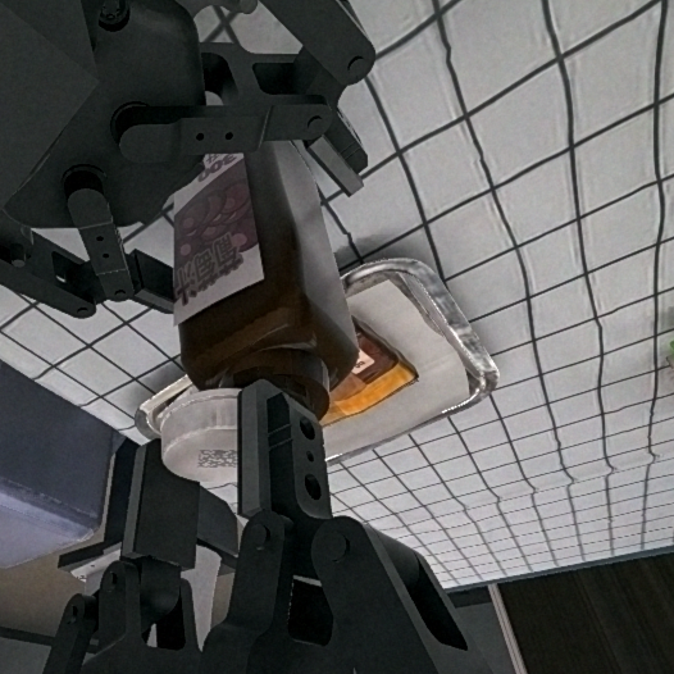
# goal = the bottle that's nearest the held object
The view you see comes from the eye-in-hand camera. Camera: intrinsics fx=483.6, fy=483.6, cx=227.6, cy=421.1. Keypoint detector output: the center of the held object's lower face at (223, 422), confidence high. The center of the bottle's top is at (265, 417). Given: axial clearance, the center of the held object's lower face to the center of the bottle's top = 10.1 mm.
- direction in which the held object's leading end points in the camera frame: [-0.05, -0.87, 0.49]
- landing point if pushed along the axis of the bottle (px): (223, 396)
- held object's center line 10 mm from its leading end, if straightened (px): (224, 449)
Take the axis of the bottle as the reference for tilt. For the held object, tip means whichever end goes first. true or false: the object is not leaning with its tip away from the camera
true
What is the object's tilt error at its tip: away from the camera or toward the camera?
The tip is off by 6° toward the camera.
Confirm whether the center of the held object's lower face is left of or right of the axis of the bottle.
left
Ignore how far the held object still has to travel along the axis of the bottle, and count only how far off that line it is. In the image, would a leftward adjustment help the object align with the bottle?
No
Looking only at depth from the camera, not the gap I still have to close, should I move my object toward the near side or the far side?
Toward the far side.
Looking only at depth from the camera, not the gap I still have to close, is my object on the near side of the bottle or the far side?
It's on the near side.
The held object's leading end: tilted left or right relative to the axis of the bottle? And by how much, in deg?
left, 2°
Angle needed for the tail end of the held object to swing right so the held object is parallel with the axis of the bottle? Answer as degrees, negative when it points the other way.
-2
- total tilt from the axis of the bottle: 6°
